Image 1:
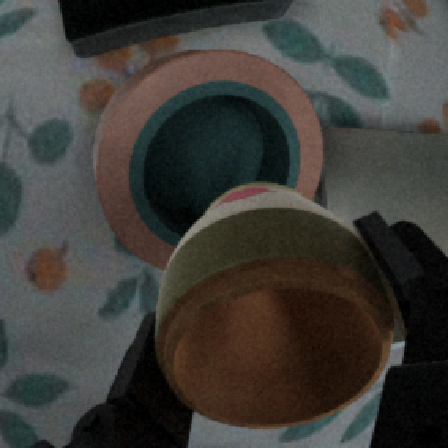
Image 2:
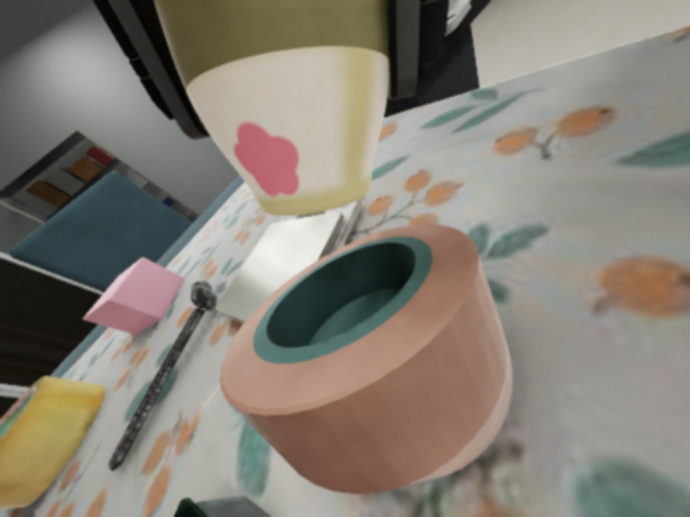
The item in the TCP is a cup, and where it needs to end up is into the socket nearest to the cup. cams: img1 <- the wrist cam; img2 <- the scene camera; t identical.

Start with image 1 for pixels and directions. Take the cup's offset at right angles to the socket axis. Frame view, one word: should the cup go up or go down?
up
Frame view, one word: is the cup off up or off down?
down
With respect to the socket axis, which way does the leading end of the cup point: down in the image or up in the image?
up
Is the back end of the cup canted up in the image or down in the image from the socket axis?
down
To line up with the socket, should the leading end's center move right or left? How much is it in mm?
left, 2.5 mm
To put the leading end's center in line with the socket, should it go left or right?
left
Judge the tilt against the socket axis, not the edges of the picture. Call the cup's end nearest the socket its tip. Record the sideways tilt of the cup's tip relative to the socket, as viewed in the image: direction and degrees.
Right, 20°
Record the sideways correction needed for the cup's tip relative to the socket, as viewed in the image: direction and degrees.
Left, 20°
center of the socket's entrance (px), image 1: (220, 171)
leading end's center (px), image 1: (259, 237)
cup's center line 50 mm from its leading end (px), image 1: (277, 351)
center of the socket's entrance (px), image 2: (337, 283)
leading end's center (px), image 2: (316, 198)
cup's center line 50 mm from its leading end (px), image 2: (277, 13)
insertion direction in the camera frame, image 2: [0.46, 0.84, 0.30]
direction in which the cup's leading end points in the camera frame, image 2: [0.15, 0.87, 0.47]
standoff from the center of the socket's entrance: 29.7 mm
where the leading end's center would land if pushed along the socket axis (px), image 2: (352, 263)
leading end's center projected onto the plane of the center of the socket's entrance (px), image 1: (228, 204)
